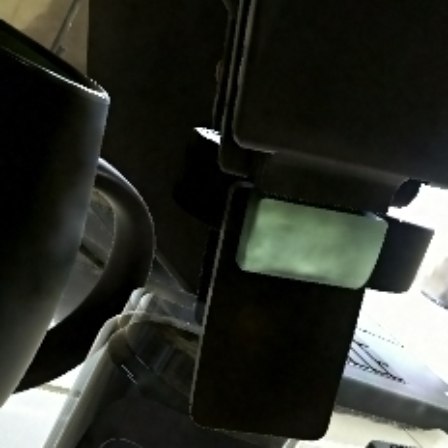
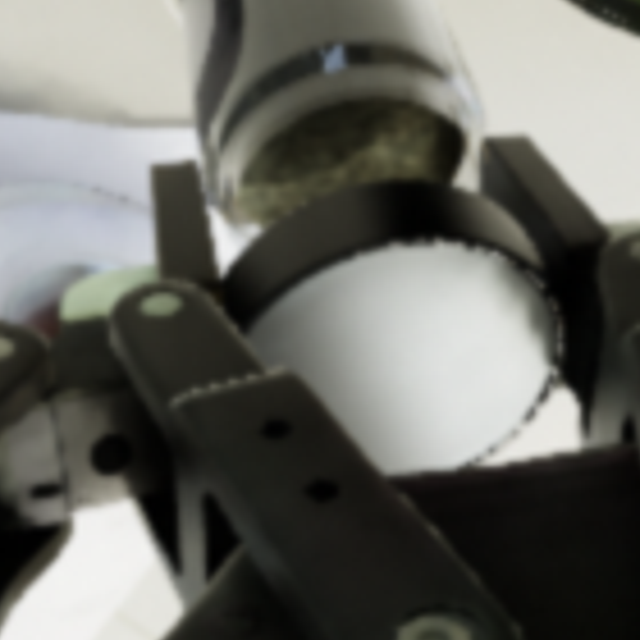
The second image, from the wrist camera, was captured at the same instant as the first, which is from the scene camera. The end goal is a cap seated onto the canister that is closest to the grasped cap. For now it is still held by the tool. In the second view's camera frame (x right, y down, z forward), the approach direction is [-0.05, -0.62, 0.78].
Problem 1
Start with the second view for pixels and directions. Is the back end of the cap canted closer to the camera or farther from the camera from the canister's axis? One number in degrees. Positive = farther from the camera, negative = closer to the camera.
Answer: -9
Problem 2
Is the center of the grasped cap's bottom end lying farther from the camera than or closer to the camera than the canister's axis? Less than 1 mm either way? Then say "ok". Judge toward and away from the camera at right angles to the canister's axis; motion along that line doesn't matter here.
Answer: ok
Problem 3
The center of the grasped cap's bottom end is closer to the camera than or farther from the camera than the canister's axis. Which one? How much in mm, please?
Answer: 0.3 mm farther
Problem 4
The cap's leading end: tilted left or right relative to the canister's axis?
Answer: Left
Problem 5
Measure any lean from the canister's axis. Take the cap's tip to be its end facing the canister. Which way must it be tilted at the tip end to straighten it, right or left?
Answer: right
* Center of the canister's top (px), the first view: (214, 366)
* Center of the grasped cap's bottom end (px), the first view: (293, 241)
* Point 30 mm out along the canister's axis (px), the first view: (293, 229)
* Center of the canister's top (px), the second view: (351, 169)
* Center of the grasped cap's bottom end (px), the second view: (376, 320)
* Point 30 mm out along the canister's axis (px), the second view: (392, 324)
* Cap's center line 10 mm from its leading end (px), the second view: (392, 372)
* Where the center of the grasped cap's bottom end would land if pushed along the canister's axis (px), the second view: (338, 174)
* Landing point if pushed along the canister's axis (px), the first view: (218, 372)
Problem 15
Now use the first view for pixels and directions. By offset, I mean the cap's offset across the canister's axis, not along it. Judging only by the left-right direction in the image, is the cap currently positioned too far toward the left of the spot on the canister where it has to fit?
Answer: No
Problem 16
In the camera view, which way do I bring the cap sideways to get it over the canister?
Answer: To the left
